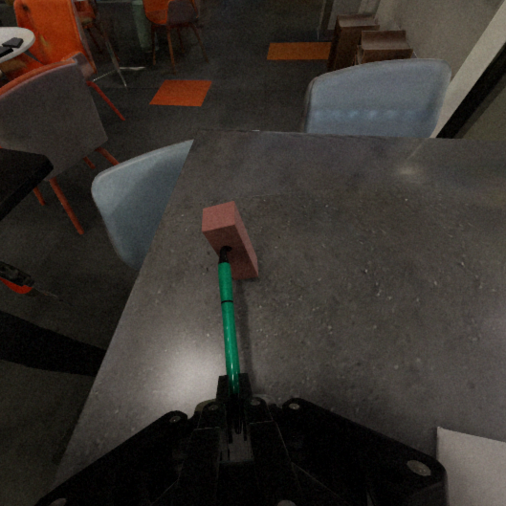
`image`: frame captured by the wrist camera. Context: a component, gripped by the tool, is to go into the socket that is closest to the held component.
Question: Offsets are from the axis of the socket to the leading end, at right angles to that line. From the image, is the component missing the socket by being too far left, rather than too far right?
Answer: Yes
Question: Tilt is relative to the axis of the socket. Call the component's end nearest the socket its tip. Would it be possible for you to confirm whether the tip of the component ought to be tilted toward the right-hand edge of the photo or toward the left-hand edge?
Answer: It ought to be tilted toward the right-hand edge.
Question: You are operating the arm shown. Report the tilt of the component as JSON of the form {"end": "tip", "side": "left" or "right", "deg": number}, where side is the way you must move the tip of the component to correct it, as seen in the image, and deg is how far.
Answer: {"end": "tip", "side": "right", "deg": 4}
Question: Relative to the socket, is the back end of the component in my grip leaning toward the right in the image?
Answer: Yes
